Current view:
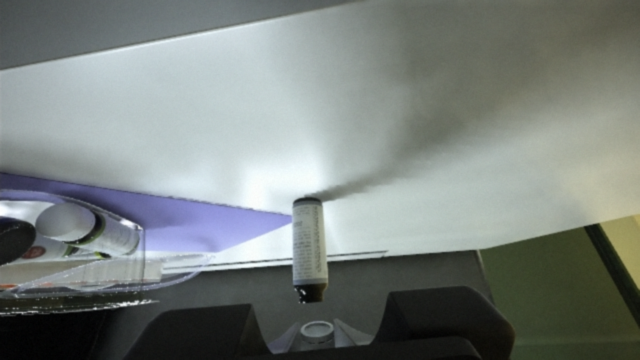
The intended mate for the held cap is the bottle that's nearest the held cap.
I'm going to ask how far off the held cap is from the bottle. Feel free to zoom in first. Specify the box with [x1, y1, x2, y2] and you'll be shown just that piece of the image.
[260, 260, 360, 360]
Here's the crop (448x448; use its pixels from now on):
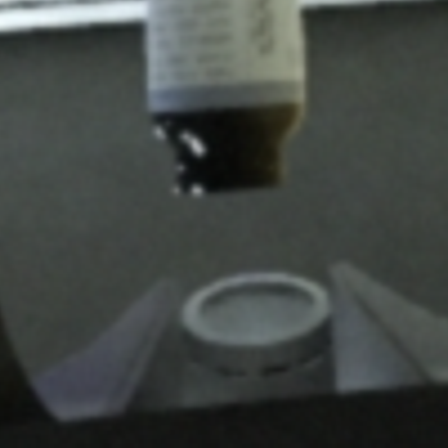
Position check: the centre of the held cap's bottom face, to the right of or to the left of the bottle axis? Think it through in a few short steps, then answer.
Leading end at (256, 306), bottle at (230, 186)
Gap along the axis ≈ 14.6 mm
Pushed straight on, it lands at (251, 187)
Its miss has a component of 20.2 px right
Scale that way ≈ 6.85 px/mm
Offset = 20.2 / 6.85 = 2.9 mm
Answer: right
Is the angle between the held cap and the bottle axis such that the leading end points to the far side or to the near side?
near side
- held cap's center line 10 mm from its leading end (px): (260, 387)
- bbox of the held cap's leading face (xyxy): [180, 273, 333, 345]
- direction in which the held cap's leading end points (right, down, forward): [-0.06, -0.98, 0.19]
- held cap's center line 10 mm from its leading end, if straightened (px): (260, 394)
